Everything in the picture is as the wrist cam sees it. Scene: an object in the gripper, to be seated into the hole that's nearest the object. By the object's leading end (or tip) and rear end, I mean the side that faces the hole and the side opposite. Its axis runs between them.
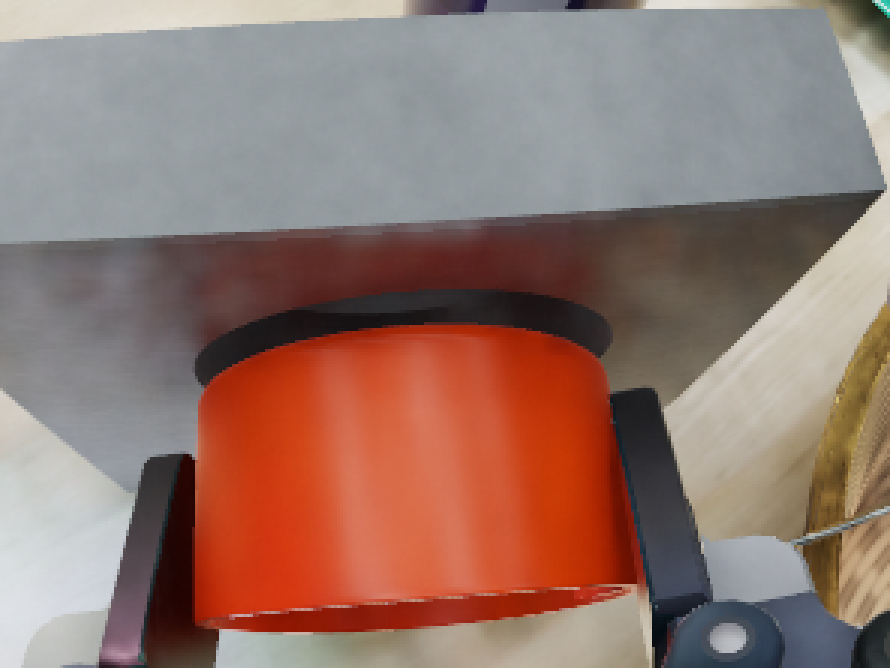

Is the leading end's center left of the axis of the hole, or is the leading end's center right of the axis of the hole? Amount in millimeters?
0.6 mm left
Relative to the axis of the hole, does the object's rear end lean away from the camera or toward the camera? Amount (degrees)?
1 degree toward
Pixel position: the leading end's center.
(402, 391)
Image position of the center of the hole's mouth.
(404, 366)
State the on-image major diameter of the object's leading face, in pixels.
401
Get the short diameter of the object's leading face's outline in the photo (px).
119
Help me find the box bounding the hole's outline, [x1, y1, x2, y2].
[195, 289, 613, 419]
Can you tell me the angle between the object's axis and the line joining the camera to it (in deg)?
73
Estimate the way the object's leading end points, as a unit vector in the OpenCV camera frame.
[-0.08, -0.86, 0.50]
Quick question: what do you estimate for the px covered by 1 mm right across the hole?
6.8
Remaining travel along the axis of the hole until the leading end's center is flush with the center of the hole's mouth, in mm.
3.5 mm
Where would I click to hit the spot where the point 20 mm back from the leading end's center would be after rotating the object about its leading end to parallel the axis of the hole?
(415, 524)
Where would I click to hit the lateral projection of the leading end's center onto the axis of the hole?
(407, 389)
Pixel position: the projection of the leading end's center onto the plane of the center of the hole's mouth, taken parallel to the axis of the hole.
(400, 368)
